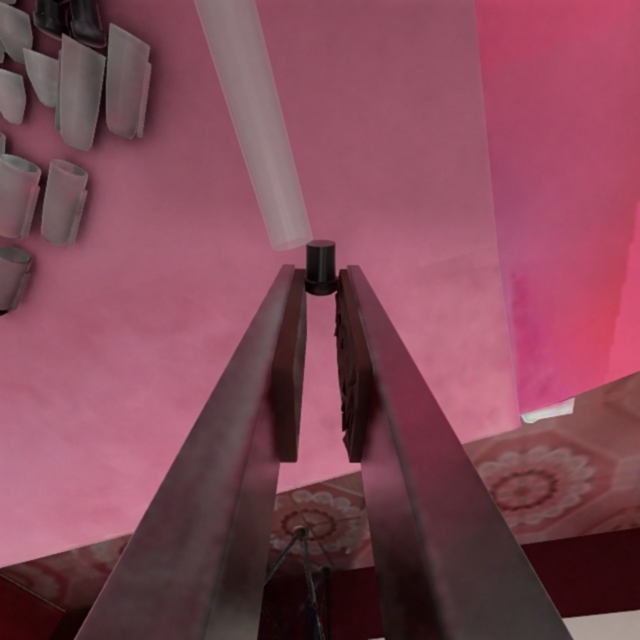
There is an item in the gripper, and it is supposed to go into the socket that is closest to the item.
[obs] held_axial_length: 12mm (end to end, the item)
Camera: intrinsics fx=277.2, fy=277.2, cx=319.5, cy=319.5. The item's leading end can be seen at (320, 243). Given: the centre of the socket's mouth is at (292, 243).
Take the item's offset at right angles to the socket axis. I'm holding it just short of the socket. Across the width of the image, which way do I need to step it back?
To the left.
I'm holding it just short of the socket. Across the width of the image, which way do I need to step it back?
To the left.
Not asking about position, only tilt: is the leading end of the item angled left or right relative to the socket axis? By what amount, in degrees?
13° right
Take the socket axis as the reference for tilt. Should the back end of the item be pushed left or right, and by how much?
Right, 13°
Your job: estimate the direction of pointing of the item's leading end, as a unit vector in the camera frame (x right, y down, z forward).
[-0.01, -0.88, -0.48]
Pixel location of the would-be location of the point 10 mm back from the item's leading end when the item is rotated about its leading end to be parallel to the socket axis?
(329, 282)
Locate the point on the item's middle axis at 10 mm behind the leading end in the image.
(320, 283)
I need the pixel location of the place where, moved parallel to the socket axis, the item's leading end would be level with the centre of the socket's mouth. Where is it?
(319, 236)
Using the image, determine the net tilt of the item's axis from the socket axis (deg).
13
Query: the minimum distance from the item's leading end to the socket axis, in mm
6.3
